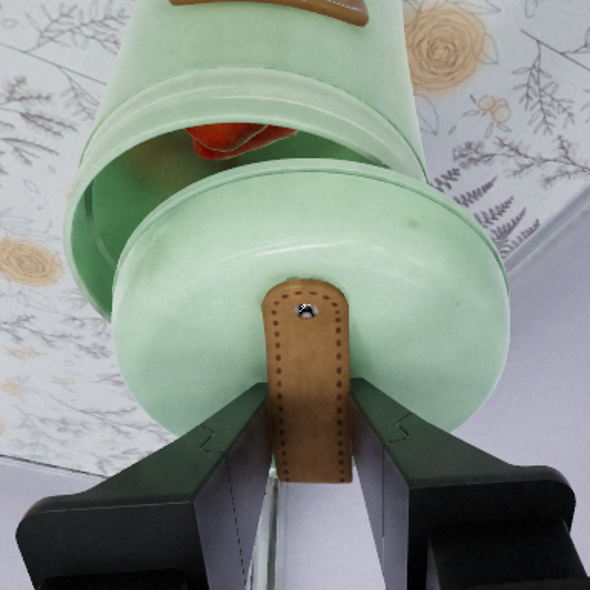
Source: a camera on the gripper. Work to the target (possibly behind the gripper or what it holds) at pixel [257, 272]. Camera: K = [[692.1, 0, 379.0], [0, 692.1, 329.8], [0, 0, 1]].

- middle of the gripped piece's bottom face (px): (316, 316)
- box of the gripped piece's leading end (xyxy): [116, 158, 507, 420]
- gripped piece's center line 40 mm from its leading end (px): (315, 433)
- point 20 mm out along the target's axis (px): (253, 326)
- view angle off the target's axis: 47 degrees
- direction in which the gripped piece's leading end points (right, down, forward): [-0.05, -0.77, 0.64]
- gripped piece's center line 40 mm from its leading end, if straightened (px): (316, 435)
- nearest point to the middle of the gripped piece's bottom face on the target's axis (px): (255, 294)
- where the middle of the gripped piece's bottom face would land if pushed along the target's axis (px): (316, 295)
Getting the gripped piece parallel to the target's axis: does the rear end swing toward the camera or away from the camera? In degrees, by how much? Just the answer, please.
away, 1 degree
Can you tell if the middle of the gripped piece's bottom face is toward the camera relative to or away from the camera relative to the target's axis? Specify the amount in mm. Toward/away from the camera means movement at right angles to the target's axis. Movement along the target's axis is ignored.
away, 8.8 mm
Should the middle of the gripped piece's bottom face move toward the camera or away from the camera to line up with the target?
toward
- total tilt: 1 degree
